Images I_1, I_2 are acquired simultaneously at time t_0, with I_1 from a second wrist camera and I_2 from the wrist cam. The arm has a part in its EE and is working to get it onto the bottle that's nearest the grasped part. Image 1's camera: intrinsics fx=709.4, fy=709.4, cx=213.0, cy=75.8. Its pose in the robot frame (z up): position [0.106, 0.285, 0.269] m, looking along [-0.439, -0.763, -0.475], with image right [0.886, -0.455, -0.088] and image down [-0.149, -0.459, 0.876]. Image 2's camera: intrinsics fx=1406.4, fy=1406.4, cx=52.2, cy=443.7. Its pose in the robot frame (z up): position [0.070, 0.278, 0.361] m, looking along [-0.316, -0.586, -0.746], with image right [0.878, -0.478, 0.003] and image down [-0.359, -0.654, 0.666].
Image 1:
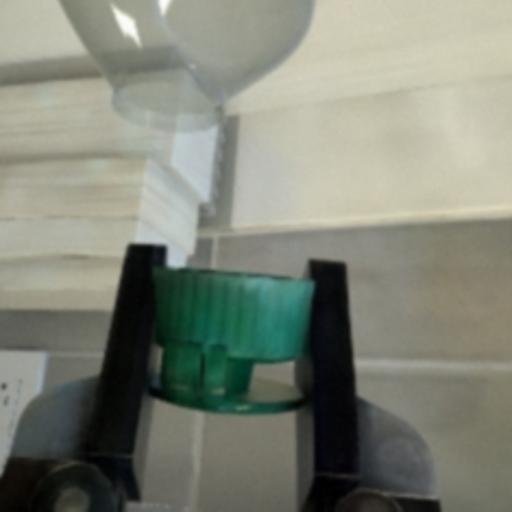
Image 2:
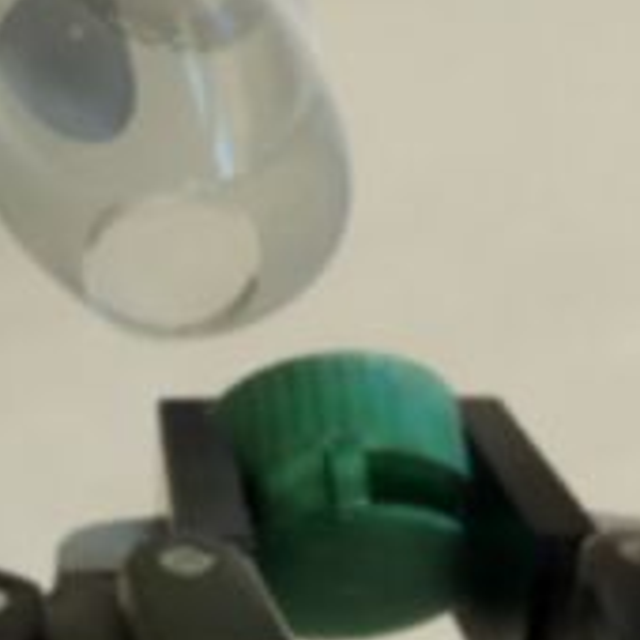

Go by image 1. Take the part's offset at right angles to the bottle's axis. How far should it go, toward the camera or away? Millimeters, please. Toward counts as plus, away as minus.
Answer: -1.1 mm

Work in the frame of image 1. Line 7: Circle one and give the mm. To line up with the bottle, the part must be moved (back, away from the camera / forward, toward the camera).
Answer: Back, away from the camera, 1.1 mm

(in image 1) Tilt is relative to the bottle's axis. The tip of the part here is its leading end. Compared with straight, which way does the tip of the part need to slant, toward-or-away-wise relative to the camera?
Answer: Away from the camera

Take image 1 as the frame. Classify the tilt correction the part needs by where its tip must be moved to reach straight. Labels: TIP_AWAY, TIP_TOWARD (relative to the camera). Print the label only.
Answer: TIP_AWAY
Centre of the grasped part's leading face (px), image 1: (233,273)
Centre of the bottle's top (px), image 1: (170,90)
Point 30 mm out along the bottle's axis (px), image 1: (151,232)
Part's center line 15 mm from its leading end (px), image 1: (226,361)
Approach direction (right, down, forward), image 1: [0.09, -0.88, 0.47]
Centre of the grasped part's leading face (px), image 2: (326,428)
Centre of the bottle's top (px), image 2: (170,257)
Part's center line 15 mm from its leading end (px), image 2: (342,540)
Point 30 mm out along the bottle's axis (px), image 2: (186,399)
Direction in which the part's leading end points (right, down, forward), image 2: [-0.01, -0.83, 0.56]
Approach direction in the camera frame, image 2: [0.00, -0.67, 0.75]
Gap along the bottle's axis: 36.1 mm
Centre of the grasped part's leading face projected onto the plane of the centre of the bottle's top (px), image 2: (287,252)
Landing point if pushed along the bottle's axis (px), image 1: (246,96)

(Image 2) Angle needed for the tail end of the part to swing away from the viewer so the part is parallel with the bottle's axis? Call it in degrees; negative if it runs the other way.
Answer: -13.7
